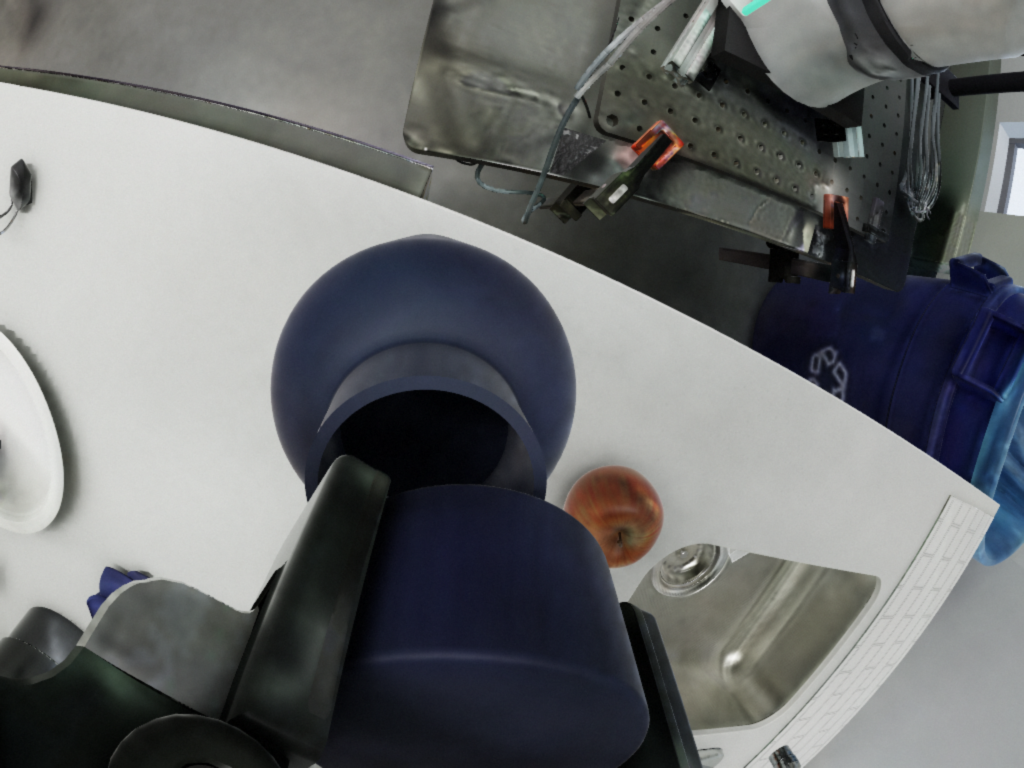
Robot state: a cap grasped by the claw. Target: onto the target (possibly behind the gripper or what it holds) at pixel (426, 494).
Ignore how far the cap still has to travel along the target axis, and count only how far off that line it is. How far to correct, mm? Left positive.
4.5 mm

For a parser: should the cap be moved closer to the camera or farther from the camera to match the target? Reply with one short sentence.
It should be moved closer to the camera.

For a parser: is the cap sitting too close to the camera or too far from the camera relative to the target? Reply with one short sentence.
It is too far from the camera.

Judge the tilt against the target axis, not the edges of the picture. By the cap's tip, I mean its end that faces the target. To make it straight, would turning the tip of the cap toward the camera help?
No

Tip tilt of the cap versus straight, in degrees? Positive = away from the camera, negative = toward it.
-6°

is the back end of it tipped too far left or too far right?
left

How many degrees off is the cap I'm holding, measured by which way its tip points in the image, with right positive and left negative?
7°

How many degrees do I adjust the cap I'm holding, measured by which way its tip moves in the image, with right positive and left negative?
-7°
